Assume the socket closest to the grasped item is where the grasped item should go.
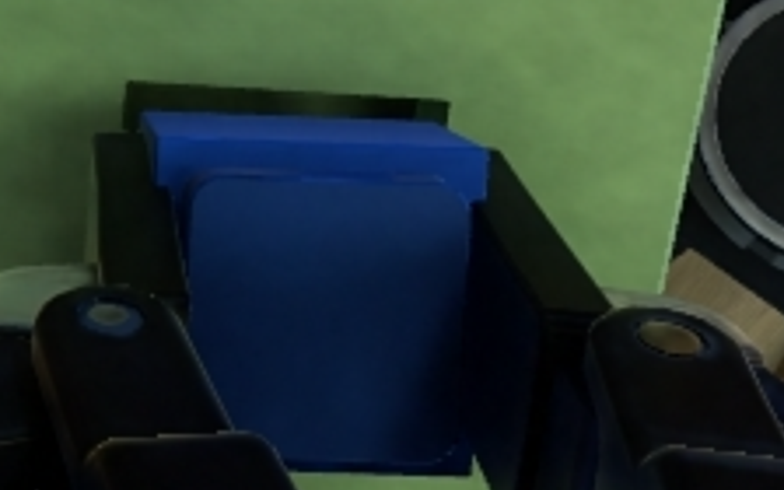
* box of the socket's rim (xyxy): [99, 80, 450, 385]
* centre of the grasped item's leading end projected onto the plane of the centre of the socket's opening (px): [271, 236]
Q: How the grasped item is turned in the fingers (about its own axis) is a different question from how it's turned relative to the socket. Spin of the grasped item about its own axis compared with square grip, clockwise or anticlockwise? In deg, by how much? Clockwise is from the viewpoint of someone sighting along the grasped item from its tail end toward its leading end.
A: 0°
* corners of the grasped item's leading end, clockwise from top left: [139, 110], [434, 121], [419, 415], [126, 405]
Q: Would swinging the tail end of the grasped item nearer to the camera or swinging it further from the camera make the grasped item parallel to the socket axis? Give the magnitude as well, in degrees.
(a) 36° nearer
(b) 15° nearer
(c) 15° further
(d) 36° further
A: c
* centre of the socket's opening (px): [270, 237]
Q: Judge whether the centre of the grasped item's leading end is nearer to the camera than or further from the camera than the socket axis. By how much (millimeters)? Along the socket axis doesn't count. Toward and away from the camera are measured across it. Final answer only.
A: 0 mm
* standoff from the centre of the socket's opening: 6 mm
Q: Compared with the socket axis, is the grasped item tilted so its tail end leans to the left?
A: no
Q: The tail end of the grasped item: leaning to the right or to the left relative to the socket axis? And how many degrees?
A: 6° right
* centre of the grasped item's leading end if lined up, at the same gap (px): [278, 264]
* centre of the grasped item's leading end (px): [280, 263]
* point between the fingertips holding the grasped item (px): [284, 223]
